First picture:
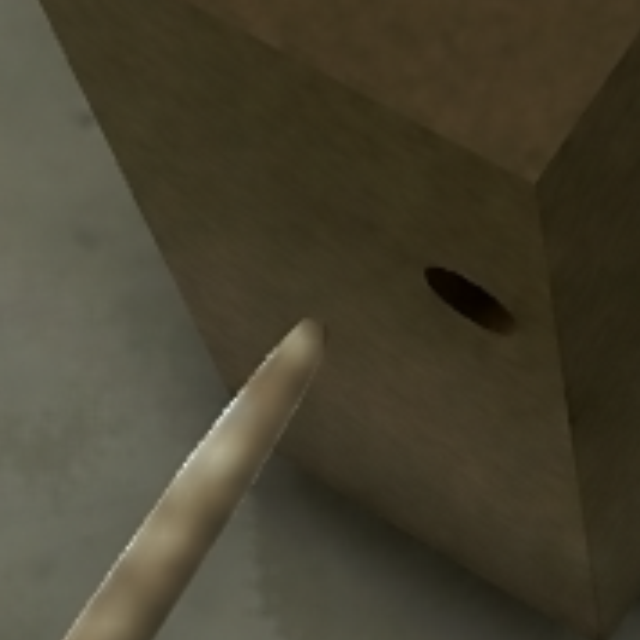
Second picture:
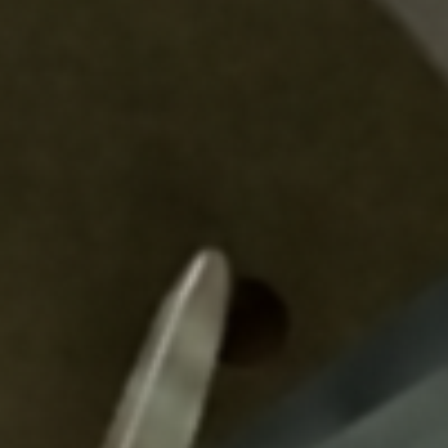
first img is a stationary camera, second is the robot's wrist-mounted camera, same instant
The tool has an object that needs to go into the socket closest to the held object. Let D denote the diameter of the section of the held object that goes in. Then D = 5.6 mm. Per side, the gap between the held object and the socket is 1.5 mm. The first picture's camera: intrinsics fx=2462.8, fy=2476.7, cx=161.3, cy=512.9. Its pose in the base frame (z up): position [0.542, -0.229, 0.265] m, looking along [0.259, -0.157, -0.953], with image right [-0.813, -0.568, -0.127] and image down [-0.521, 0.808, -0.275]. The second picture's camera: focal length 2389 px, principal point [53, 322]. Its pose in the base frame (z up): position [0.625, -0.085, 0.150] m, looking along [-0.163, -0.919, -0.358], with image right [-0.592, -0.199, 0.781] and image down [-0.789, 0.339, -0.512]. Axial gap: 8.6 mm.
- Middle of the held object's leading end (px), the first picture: [321, 322]
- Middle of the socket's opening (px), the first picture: [470, 301]
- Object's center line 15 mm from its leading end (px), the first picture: [212, 484]
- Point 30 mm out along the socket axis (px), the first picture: [251, 621]
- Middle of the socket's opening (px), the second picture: [241, 322]
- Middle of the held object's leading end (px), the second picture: [211, 261]
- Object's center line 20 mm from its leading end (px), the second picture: [182, 345]
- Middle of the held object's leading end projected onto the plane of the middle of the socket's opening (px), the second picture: [225, 230]
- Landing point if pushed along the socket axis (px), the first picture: [383, 232]
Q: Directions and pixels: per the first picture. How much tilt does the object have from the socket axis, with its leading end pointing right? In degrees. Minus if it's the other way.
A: -1
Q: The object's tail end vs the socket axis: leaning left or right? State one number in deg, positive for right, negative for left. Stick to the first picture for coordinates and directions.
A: +1
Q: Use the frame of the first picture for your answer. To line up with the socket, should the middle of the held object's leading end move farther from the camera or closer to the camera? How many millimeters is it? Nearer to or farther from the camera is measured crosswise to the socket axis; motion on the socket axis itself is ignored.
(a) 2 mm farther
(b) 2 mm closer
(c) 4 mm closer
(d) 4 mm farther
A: a
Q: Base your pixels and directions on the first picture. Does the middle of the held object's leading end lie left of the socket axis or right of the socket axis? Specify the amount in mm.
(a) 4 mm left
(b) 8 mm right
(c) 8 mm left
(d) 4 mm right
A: c
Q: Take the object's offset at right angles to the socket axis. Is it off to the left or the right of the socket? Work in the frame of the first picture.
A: left
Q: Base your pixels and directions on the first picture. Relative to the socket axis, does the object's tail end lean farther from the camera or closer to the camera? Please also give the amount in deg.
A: 1 degree closer
